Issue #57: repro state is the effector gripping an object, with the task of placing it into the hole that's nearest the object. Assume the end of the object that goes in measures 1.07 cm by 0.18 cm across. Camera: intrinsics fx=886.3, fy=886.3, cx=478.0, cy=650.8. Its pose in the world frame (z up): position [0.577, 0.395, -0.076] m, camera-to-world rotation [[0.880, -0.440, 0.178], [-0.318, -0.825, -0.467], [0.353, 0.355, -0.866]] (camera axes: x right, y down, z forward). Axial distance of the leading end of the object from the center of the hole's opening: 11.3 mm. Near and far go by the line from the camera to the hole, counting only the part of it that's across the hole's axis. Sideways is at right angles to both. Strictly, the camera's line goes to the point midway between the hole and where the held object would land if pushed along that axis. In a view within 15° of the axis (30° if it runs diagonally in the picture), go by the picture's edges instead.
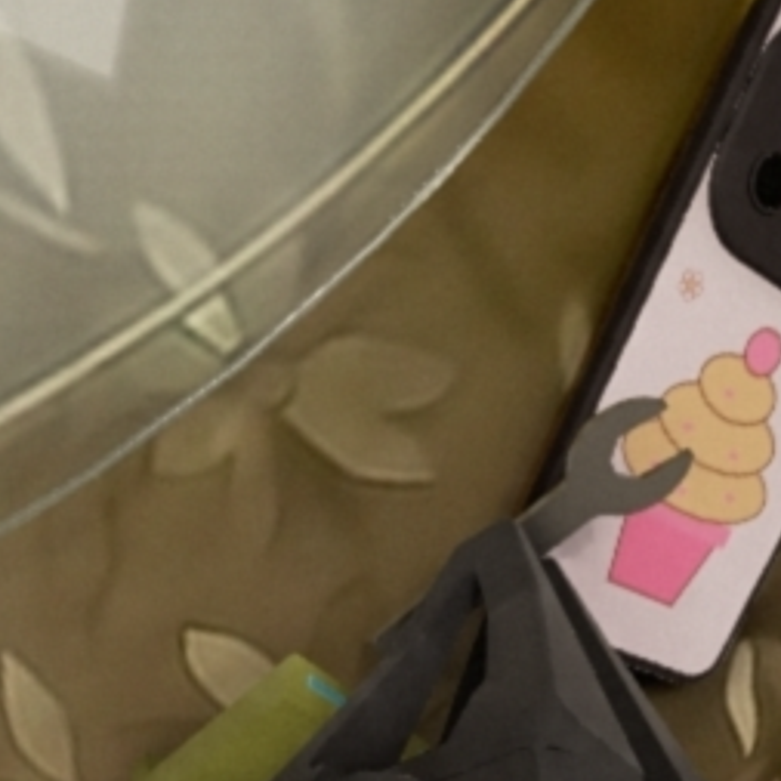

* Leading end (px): (380, 655)
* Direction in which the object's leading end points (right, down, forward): [-0.76, 0.57, 0.32]

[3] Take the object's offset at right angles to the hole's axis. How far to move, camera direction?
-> 8 mm toward the camera.

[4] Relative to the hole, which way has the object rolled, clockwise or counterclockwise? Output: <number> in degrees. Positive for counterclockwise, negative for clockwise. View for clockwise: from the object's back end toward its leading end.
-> +9

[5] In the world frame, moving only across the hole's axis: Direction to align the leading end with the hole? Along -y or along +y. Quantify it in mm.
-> +y, 2 mm
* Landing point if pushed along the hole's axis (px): (346, 681)

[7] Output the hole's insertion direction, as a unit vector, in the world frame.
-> [-0.80, -0.41, -0.44]
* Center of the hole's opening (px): (332, 695)

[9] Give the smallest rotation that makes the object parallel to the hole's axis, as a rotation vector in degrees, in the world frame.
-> [2, -6, 3]
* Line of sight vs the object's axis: 66°
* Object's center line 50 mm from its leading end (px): (560, 513)

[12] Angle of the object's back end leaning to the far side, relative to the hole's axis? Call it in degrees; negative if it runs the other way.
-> +7

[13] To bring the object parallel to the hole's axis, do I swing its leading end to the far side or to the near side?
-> Far side
